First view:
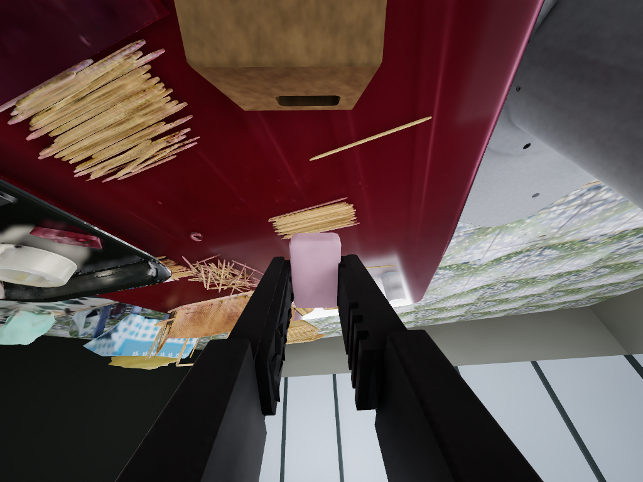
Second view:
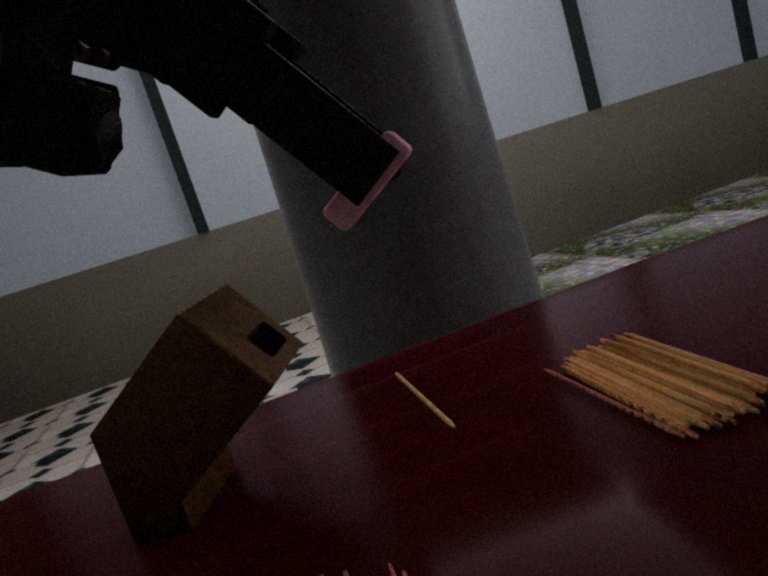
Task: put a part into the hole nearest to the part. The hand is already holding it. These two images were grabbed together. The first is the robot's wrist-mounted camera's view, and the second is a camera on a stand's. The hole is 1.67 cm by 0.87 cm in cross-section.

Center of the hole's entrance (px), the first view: (308, 101)
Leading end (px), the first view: (315, 235)
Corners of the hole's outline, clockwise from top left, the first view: (274, 96), (341, 95), (337, 105), (280, 106)
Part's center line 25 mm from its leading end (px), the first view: (316, 299)
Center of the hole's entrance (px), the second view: (267, 338)
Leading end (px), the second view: (336, 220)
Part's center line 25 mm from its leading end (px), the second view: (399, 142)
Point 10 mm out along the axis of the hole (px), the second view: (289, 310)
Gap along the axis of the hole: 37 mm
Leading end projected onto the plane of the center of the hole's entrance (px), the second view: (255, 327)
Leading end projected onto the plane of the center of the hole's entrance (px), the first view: (310, 95)
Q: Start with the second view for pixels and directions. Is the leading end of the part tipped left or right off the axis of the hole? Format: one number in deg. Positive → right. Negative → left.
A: -1
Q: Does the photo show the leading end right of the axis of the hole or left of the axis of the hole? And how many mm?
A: Left, 4 mm
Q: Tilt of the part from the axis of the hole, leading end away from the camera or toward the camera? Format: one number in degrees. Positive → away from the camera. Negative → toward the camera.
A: 0
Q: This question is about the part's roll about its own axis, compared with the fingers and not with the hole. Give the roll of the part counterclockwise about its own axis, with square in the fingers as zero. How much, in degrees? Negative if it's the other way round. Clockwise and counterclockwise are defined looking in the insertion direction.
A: 2
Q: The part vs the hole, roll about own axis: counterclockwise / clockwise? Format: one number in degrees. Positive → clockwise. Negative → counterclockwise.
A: -1
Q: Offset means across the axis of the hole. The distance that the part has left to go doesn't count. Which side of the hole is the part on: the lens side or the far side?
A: the far side
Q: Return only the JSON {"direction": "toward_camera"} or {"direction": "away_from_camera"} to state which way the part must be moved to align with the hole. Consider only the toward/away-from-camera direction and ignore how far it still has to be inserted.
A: {"direction": "toward_camera"}
